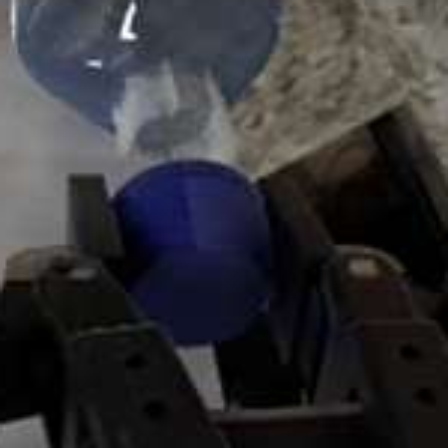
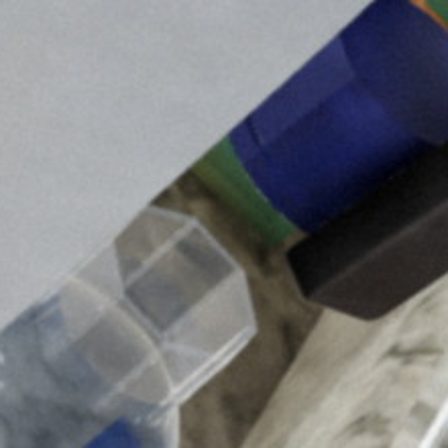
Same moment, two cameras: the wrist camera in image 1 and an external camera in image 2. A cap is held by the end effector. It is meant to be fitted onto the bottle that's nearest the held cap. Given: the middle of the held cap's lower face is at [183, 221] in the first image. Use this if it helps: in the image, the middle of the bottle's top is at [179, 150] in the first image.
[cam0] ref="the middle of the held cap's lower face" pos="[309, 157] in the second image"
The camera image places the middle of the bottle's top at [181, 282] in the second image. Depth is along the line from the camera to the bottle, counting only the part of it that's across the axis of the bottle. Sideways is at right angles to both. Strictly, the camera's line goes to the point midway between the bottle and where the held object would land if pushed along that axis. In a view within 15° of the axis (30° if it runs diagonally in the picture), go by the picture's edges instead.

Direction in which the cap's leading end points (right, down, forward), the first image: [0.01, -0.60, 0.80]
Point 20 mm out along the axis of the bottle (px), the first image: [193, 212]
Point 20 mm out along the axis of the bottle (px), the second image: [269, 205]
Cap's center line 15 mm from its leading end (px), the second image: [381, 95]
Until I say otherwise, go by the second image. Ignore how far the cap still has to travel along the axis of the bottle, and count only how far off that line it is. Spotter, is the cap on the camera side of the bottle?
No
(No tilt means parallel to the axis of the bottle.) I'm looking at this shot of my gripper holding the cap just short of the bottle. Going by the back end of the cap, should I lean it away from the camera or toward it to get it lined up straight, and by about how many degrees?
Toward the camera, 2°
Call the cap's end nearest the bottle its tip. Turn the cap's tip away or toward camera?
away
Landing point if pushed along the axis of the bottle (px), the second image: [193, 261]
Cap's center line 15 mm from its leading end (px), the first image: [193, 275]
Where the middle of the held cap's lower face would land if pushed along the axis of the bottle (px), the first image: [166, 136]
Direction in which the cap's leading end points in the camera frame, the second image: [-0.61, 0.53, 0.59]
